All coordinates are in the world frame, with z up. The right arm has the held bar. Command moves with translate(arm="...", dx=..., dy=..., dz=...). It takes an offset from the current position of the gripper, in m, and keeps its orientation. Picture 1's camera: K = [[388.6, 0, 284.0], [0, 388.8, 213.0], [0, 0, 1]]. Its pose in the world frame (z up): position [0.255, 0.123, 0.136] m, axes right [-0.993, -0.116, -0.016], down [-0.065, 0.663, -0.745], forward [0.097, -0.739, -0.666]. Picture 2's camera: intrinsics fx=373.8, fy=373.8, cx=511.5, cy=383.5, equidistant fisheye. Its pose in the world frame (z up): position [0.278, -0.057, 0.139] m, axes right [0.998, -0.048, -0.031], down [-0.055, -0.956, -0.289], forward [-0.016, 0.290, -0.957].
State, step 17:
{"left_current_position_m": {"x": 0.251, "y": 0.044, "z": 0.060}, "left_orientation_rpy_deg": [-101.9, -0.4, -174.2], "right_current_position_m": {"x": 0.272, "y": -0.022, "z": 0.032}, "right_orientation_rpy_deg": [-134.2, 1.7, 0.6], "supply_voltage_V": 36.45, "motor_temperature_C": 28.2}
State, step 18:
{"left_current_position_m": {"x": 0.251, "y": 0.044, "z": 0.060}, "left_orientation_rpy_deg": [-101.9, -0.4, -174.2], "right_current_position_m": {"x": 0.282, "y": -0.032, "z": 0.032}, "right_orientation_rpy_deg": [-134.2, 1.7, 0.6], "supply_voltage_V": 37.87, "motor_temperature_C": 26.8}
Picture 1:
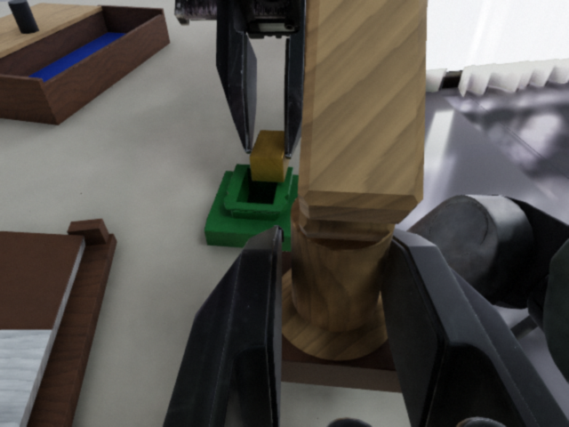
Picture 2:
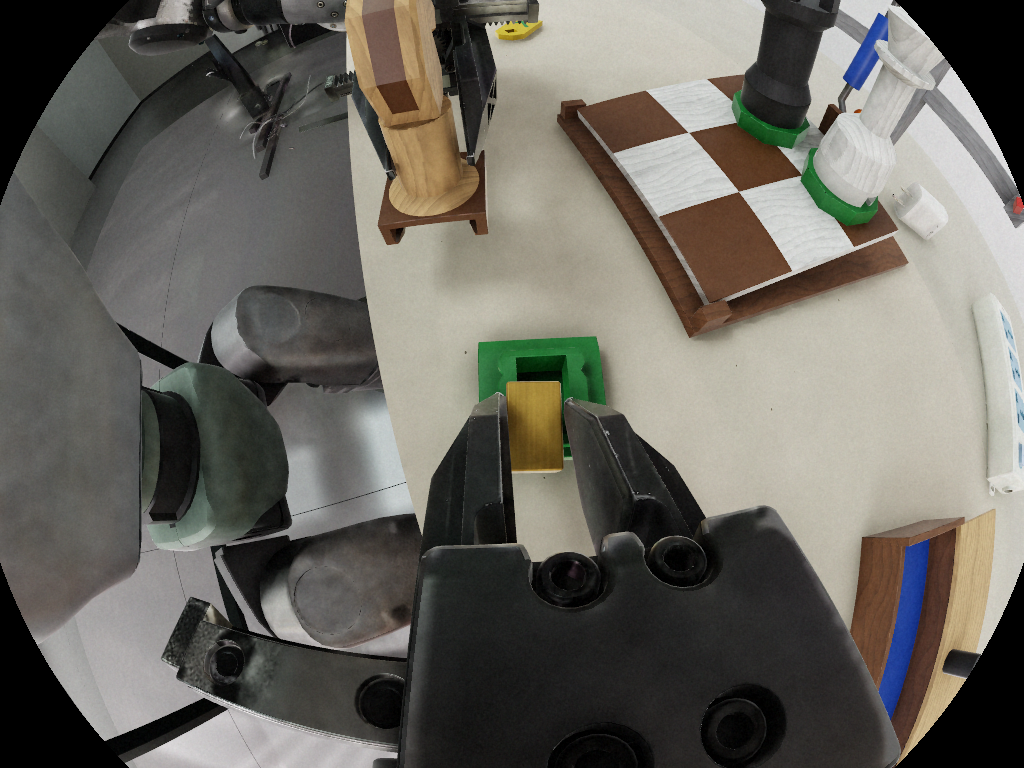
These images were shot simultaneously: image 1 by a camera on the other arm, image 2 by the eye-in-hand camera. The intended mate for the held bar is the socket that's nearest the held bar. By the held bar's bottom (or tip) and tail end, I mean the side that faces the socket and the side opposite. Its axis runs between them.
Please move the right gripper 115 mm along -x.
translate(arm="right", dx=-0.115, dy=0.000, dz=0.000)

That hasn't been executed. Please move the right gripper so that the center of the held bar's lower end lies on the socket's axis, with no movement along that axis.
translate(arm="right", dx=0.005, dy=0.013, dz=0.000)
